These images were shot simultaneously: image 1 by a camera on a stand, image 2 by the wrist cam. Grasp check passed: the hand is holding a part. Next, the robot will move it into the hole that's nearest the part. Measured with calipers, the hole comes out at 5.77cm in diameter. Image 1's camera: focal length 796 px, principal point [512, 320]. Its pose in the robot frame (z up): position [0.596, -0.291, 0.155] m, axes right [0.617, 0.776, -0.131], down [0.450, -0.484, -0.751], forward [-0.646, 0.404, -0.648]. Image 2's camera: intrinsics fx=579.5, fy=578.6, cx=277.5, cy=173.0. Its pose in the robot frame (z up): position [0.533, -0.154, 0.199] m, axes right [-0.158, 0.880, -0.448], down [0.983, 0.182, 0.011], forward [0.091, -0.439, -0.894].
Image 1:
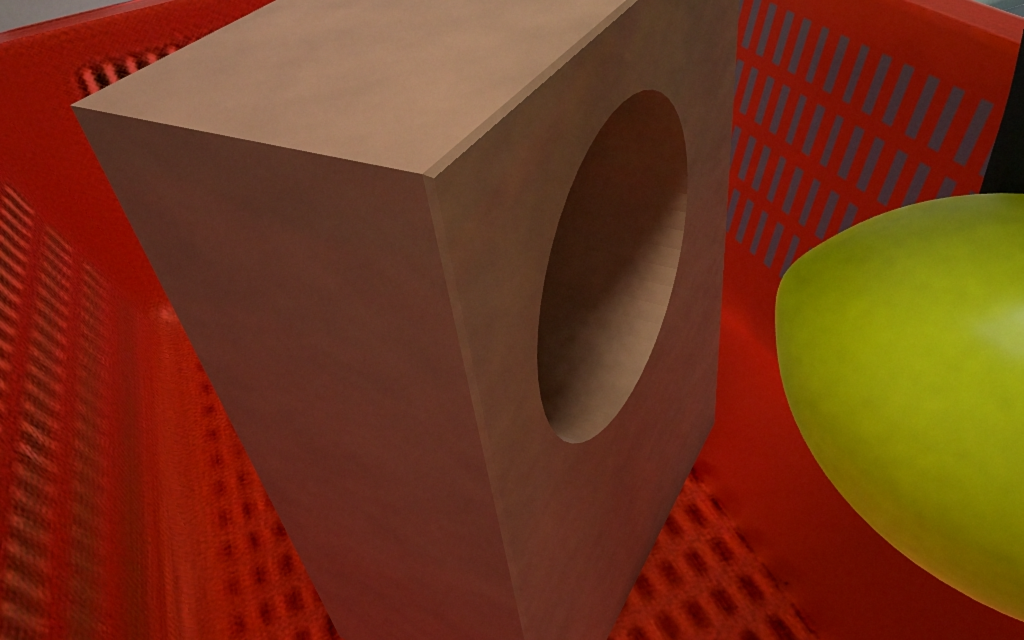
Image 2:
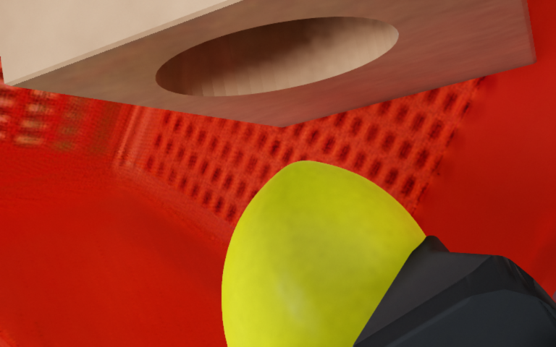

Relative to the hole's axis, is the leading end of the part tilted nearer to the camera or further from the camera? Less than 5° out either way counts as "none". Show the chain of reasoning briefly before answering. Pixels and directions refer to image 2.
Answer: If it were straight, the part would be seen about 85° from end-on
It's seen about 102° from end-on
Its rear end leans 102 - 85 = 17° further from the camera, so its leading end points nearer to the camera
=> nearer

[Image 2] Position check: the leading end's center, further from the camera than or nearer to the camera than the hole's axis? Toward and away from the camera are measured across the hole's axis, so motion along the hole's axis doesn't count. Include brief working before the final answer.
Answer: Image 2: leading end at [296, 162], hole at [277, 63]
Image 1: leading end at [783, 275], hole at [623, 272]
Let g be the gap along the axis, d the offset away from image 2's camera, and s the offset to the right in image 2
s ≈ 0.3 mm
In image 2 it looks 22.5 mm out along the axis: 0.97 g + 0.26 d = 22.5
In image 1 it looks -4.9 mm across the axis (down is positive): 0.96 d - 0.28 s = -4.9
Solving: g = 24.5 mm, d = -5.0 mm
=> nearer
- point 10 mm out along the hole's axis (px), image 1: [682, 286]
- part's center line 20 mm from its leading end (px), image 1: [915, 342]
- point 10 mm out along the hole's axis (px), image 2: [284, 104]
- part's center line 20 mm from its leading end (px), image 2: [317, 243]
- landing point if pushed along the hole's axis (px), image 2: [277, 57]
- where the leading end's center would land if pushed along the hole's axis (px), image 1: [628, 242]

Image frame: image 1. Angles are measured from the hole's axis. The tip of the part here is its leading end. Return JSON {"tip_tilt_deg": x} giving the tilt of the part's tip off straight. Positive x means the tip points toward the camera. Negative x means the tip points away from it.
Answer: {"tip_tilt_deg": 9}
